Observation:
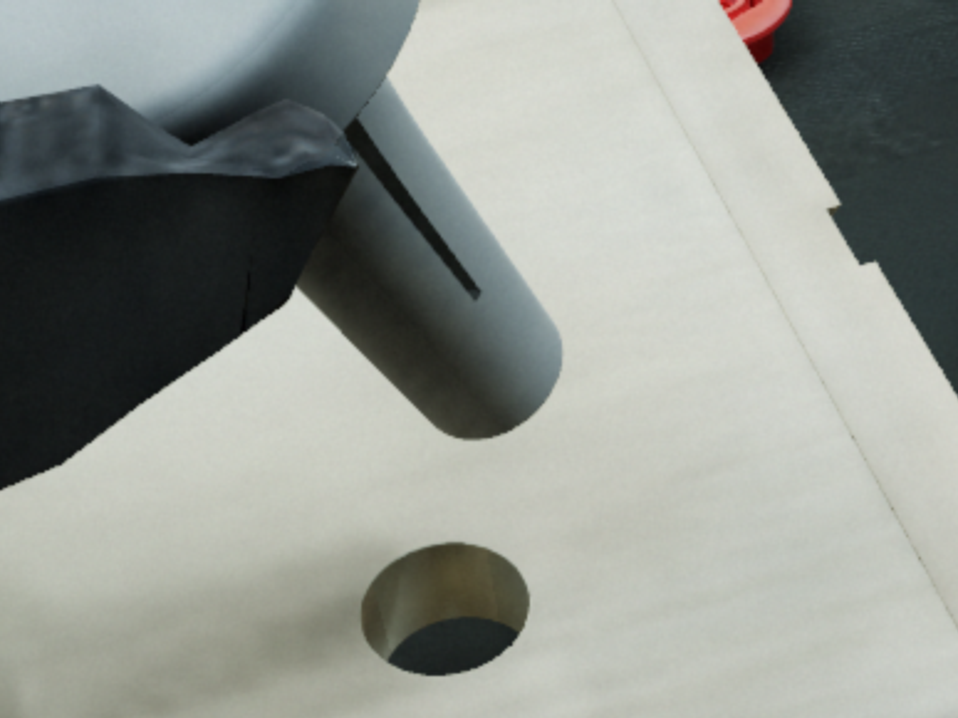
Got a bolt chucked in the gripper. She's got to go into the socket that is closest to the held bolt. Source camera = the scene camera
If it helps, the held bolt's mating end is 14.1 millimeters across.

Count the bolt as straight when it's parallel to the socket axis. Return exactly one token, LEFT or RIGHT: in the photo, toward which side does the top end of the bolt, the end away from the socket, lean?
LEFT
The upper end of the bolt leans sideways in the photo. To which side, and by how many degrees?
Left, 20.0°
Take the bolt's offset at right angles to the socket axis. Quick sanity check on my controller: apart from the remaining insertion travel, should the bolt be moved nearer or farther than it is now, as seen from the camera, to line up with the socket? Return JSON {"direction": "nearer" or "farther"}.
{"direction": "nearer"}
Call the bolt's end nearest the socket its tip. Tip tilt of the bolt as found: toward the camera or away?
As found, the tip is tilted 8.7° away from the camera.
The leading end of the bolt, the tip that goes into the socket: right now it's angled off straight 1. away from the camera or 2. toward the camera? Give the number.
1
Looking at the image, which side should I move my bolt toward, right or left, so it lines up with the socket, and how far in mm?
Left, 8.2 mm
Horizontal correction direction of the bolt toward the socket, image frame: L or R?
L
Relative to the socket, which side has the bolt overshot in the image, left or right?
Right
